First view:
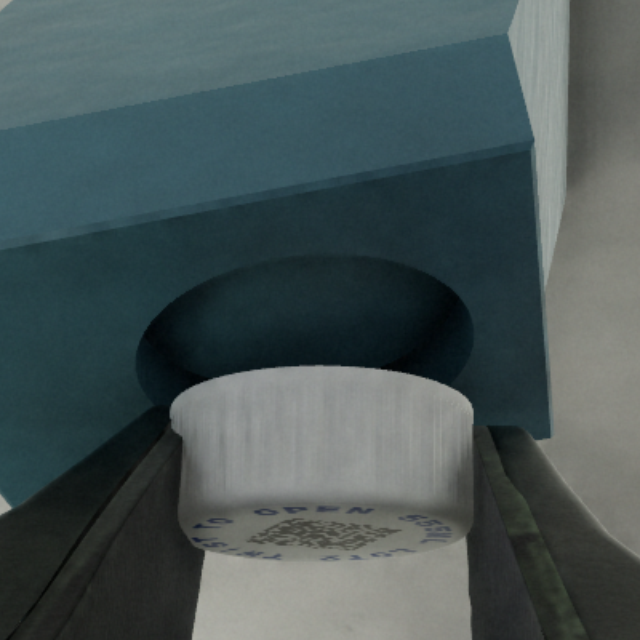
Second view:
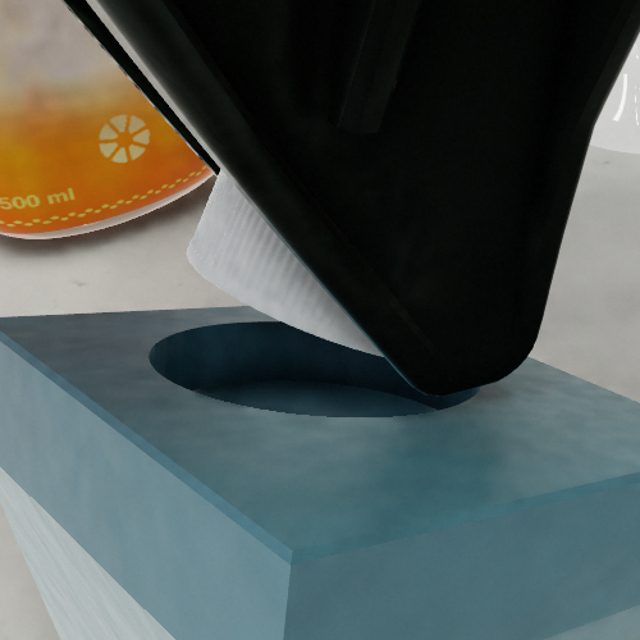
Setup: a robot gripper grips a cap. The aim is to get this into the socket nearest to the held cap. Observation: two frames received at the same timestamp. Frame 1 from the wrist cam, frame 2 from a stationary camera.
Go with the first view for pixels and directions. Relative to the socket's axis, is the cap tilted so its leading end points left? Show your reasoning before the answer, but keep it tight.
Leading end at [322, 412]
10 mm back along its center line: [321, 510]
If it were straight, that would be at [333, 501]
The difference has a component of 13.0 px left
At about 10.3 px/mm, that's 13.0 / 10.3 = 1.3 mm
Its tail end leans asin(1.3 / 10) = 7° that way, so its leading end points right
Final answer: no
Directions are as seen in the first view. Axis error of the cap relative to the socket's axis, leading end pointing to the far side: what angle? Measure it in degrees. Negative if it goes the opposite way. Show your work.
If it were straight, the cap would be seen about 59° from end-on
It's seen about 73° from end-on
Its tail end leans 73 - 59 = 14° to the far side, so its leading end points to the near side
Final answer: -14
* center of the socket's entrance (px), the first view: [307, 357]
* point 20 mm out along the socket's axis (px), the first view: [328, 532]
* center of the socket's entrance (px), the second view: [321, 363]
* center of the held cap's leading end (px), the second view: [326, 302]
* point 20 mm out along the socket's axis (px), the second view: [340, 180]
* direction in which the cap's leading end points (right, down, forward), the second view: [-0.41, 0.90, 0.14]
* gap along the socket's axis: 6.6 mm
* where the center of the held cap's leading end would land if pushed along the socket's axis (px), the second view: [320, 361]
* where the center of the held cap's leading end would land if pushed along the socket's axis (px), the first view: [315, 358]
